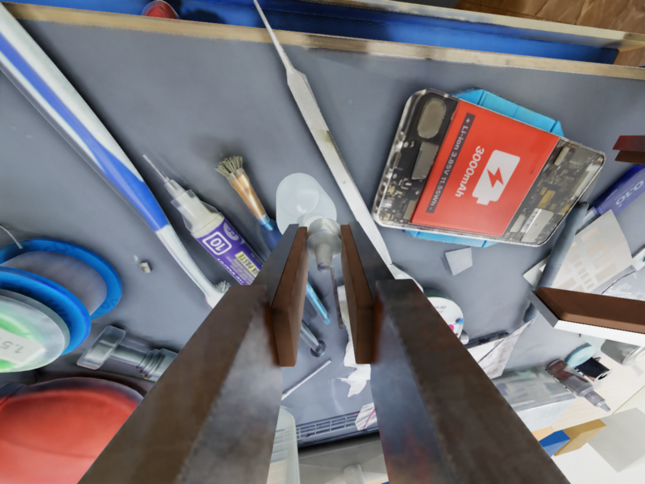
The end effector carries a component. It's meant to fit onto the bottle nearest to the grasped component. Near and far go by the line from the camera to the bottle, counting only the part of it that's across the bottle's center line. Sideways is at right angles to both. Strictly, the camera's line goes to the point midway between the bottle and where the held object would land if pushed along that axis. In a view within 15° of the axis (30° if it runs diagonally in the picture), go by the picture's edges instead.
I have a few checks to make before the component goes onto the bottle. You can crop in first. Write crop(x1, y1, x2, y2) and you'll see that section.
crop(270, 190, 400, 320)
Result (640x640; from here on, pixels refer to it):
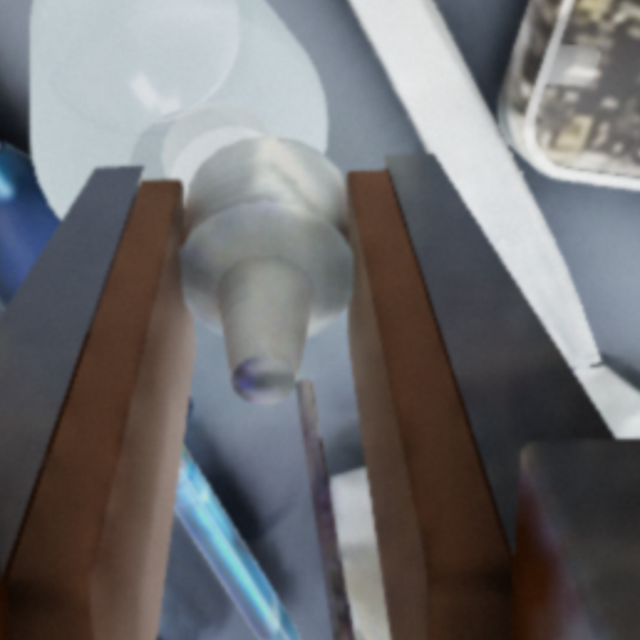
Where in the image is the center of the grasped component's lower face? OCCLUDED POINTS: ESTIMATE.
(268, 208)
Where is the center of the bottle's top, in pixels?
(229, 182)
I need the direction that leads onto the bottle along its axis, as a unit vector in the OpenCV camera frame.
[-0.20, -0.45, 0.87]
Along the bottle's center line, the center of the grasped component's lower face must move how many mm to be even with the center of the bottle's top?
4.7 mm
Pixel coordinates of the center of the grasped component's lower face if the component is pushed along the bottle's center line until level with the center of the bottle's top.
(256, 185)
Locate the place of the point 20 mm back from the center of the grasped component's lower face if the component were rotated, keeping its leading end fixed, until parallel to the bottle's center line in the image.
(334, 339)
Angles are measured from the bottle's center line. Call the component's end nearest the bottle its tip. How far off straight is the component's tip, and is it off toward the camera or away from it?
4°, toward the camera
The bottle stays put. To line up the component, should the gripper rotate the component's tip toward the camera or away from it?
Rotate the tip 4° away from the camera.
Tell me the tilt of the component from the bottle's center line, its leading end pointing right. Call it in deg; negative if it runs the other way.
15
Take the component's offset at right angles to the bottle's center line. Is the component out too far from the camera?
Yes
